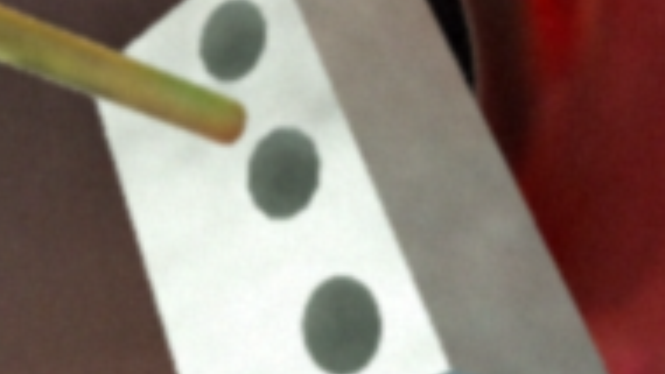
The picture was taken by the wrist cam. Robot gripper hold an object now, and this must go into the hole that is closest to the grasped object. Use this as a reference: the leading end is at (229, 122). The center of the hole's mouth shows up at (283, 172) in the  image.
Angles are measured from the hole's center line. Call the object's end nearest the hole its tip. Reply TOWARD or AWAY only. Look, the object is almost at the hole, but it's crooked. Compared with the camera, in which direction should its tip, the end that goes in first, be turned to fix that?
AWAY

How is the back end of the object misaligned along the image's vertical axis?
Tilted up

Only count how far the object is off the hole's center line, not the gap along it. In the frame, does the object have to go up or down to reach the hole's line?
It has to go down in the frame.

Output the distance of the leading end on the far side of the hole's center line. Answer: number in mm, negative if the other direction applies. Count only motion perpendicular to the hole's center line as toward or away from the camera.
2.4

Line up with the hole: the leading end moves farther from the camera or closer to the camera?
Closer

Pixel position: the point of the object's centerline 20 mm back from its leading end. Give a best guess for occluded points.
(109, 75)

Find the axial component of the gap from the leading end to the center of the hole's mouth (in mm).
8.5

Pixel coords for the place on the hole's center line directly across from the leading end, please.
(235, 158)

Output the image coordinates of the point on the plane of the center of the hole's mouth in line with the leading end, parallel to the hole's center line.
(276, 137)

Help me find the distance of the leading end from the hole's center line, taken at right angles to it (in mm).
4.7
